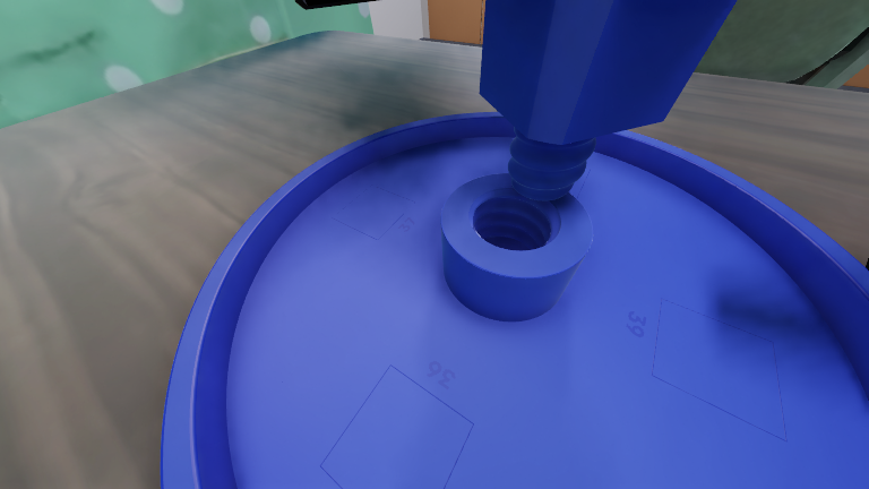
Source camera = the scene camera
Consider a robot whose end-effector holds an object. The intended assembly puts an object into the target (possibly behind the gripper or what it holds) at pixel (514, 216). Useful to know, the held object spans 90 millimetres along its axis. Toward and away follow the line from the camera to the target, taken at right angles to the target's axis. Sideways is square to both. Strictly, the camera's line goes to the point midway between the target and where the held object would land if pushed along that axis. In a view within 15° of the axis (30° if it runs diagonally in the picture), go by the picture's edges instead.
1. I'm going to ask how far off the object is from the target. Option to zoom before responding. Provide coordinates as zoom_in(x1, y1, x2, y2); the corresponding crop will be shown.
zoom_in(390, 0, 750, 360)
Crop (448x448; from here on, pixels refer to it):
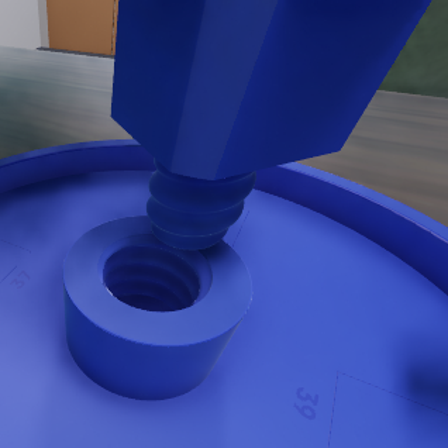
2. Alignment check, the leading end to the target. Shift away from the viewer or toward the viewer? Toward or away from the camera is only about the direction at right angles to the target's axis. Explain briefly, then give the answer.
Leading end at [185, 231], target at [155, 269]
Gap along the axis ≈ 0.7 mm
Pushed straight in, it lands at [184, 233]
Its miss has a component of 41.1 px away from the viewer
Scale that way ≈ 2.61 px/mm
Offset = 41.1 / 2.61 = 15.7 mm
Final answer: toward
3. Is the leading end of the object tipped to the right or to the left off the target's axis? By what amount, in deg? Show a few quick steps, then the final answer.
Leading end at [185, 231]
30 mm back along its center line: [223, 104]
If it were straight, that would be at [221, 104]
The difference has a component of 1.9 px to the right
At about 5.6 px/mm, that's 1.9 / 5.6 = 0.3 mm
Its back end leans asin(0.3 / 30) = 1° that way, so its leading end points to the left
Final answer: 1° left
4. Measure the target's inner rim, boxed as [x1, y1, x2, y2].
[100, 235, 212, 311]
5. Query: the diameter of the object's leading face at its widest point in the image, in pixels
72
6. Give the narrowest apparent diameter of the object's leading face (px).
42
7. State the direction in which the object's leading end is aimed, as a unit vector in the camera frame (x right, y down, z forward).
[0.05, 0.64, 0.77]
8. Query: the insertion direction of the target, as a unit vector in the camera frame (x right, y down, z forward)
[0.06, 0.65, 0.76]
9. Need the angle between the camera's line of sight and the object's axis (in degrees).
54
